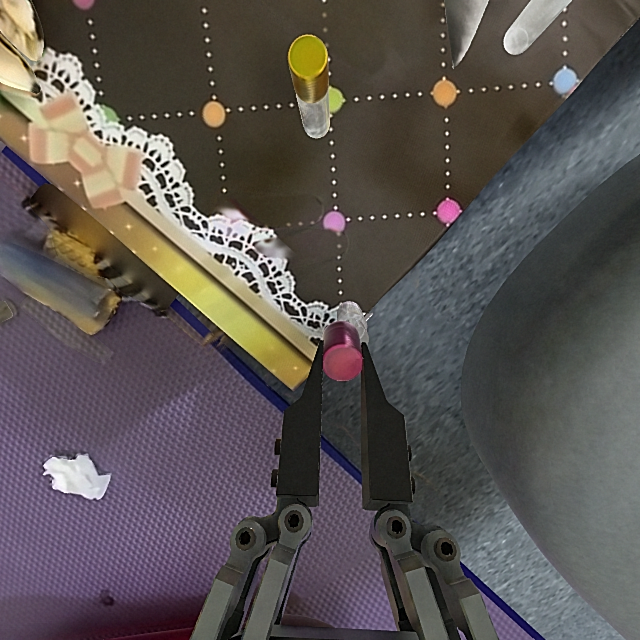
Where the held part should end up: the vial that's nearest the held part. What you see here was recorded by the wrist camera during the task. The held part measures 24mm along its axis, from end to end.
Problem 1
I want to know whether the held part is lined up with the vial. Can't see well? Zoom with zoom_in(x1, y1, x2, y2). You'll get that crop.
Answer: zoom_in(300, 290, 400, 390)
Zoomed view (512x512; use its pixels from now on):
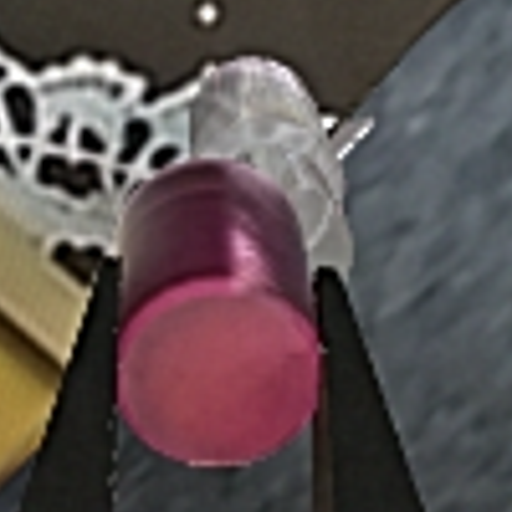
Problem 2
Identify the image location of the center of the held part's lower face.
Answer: [208, 244]
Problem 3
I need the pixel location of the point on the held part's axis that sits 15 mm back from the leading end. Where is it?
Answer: [214, 325]
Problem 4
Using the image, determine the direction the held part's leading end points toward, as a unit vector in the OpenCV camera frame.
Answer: [0.02, -0.39, 0.92]
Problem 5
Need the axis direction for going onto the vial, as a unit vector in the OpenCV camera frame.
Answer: [0.03, -0.17, 0.98]
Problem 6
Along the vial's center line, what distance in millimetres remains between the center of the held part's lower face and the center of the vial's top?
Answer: Hard to tell from nearly end-on: probably 2 to 19 mm. A side view would settle it.
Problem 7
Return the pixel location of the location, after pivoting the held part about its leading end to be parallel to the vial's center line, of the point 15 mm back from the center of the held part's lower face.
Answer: [213, 285]
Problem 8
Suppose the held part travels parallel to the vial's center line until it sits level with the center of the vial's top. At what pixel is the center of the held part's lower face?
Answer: [207, 229]
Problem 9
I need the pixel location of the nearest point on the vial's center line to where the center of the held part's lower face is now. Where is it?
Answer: [289, 266]
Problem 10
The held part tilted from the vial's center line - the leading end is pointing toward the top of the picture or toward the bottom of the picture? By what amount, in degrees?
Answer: 13° up
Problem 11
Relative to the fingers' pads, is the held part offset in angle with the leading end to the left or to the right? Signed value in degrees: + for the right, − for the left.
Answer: -1
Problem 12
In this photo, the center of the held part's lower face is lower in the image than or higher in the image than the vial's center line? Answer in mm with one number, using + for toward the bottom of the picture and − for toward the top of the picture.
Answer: -2
